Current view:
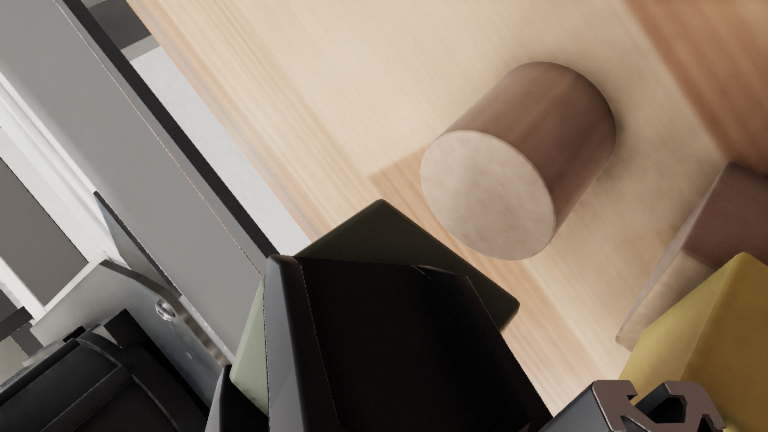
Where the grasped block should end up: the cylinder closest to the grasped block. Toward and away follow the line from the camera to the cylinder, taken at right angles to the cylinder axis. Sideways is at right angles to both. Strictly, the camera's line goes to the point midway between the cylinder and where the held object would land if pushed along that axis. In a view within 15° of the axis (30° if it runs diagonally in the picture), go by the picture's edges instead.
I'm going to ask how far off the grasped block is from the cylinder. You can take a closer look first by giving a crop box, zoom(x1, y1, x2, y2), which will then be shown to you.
zoom(250, 12, 670, 432)
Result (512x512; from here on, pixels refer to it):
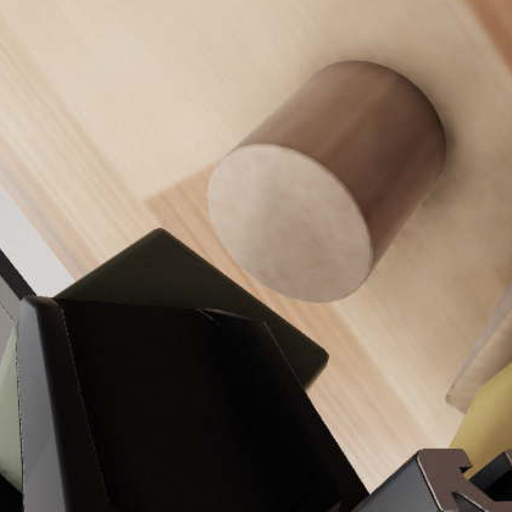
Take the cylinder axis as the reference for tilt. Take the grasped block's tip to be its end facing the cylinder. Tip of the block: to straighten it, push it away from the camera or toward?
Toward
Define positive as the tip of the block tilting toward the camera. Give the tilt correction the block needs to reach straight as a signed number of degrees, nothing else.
12.4
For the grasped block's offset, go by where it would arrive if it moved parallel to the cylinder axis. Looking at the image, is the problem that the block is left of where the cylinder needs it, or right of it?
It's right of it.
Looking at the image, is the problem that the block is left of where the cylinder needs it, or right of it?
It's right of it.
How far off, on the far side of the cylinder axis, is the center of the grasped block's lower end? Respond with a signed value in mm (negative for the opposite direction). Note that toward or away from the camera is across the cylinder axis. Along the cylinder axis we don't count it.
2
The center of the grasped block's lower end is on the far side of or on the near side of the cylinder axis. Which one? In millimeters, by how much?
2 mm to the far side
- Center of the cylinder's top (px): x=284, y=228
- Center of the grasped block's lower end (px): x=205, y=353
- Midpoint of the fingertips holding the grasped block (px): x=91, y=392
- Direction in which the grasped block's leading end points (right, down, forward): [0.54, -0.40, 0.74]
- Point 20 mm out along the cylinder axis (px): x=212, y=307
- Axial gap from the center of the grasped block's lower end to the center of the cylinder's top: 25 mm
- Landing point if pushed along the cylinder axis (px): x=294, y=251
